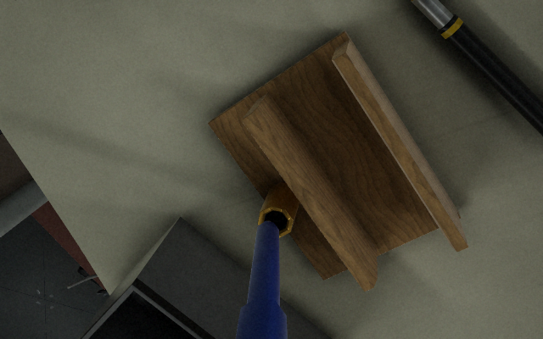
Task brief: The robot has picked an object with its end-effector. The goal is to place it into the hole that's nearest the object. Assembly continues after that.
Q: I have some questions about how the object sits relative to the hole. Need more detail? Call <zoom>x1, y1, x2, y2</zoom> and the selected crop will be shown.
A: <zoom>230, 180, 330, 280</zoom>
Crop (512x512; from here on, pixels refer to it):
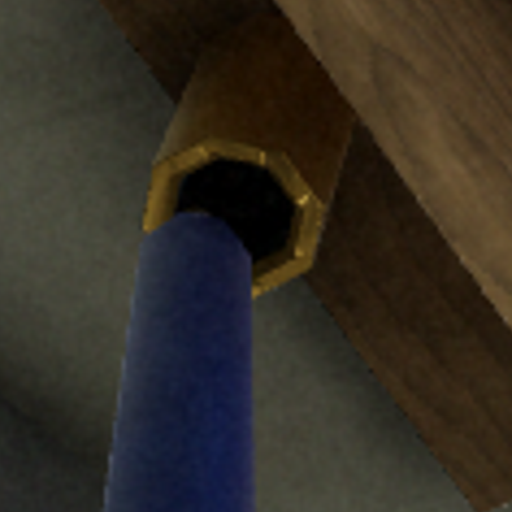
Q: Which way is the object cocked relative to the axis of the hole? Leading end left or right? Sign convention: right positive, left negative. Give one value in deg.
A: -5
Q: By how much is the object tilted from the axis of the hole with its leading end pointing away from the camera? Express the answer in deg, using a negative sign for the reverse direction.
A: 16
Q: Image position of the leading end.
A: (195, 220)
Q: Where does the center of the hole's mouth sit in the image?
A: (231, 218)
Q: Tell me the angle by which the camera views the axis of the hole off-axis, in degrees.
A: 32
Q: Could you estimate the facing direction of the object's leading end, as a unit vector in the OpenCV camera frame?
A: [0.01, -0.18, 0.98]
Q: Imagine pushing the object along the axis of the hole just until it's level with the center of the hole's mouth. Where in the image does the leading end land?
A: (197, 217)
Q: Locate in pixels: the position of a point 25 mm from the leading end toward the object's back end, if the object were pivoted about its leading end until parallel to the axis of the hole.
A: (141, 365)
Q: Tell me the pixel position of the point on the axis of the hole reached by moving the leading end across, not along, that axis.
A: (230, 221)
